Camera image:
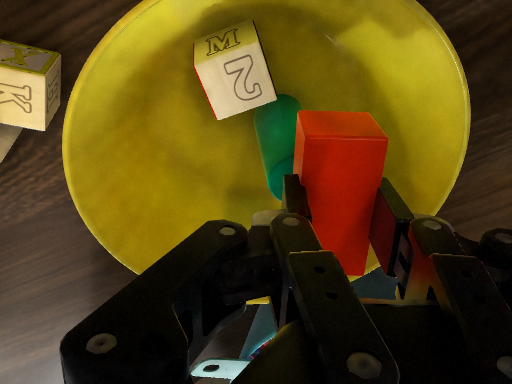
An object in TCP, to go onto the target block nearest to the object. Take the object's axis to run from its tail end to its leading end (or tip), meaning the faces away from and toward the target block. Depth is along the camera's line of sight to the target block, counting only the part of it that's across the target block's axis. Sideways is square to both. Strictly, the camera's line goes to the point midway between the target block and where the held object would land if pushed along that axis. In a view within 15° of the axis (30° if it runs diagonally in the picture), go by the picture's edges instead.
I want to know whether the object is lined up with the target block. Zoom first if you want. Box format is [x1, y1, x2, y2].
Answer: [260, 50, 470, 260]
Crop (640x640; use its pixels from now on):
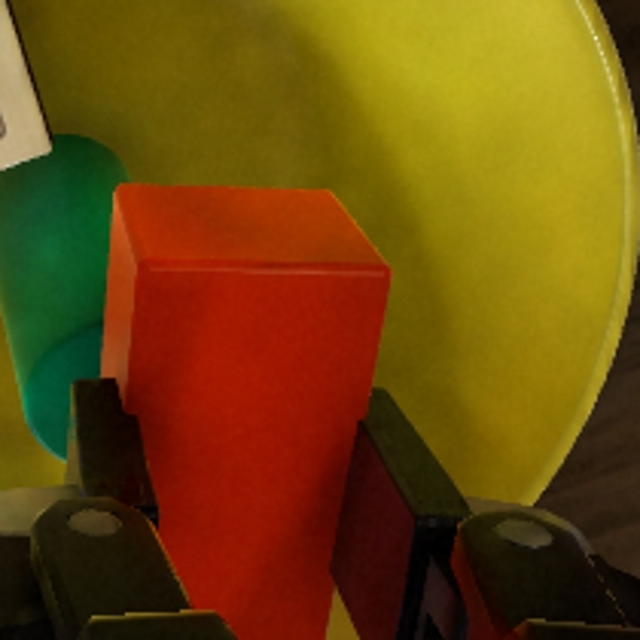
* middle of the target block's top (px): (119, 398)
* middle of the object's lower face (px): (199, 389)
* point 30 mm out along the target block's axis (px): (162, 533)
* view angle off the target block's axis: 38 deg
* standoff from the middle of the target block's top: 8 mm
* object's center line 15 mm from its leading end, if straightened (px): (226, 455)
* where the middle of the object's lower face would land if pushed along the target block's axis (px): (186, 356)
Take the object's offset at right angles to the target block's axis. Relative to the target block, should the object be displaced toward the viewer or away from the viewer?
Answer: Away from the viewer
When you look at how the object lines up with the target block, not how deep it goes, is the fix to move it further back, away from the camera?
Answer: Yes
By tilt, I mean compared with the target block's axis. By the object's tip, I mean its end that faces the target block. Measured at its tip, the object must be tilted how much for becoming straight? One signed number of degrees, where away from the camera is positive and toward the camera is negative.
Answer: -12°
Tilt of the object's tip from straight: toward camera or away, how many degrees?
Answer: Away, 12°
